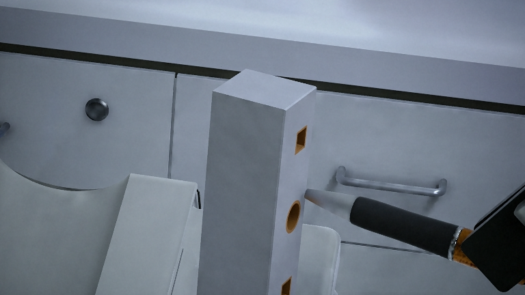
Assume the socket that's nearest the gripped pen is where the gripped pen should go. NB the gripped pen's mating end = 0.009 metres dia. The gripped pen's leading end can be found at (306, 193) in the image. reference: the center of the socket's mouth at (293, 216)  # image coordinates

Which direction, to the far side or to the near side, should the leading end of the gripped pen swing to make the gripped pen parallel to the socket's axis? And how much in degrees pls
Far side, 3.6°
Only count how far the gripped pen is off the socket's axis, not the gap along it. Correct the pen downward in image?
Yes
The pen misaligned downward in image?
No
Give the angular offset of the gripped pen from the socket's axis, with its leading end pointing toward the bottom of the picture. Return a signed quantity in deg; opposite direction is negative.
-2.7
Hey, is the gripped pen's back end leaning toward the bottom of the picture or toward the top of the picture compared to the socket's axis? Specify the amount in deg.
Down, 2.7°
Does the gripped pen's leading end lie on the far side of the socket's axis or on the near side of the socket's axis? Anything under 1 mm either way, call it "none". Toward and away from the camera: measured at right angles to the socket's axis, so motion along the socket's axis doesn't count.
Far side
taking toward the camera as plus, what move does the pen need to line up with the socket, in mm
+2.3 mm
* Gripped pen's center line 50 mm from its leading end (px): (442, 238)
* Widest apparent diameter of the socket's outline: 28 px
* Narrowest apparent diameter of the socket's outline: 10 px
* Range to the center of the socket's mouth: 60.0 cm
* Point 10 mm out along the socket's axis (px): (319, 224)
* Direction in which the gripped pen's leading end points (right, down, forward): [-0.90, -0.30, 0.31]
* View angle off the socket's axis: 70.1°
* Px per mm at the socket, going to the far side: 1.0
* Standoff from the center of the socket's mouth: 1.4 mm
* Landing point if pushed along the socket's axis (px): (302, 192)
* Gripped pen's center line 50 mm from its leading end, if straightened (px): (442, 231)
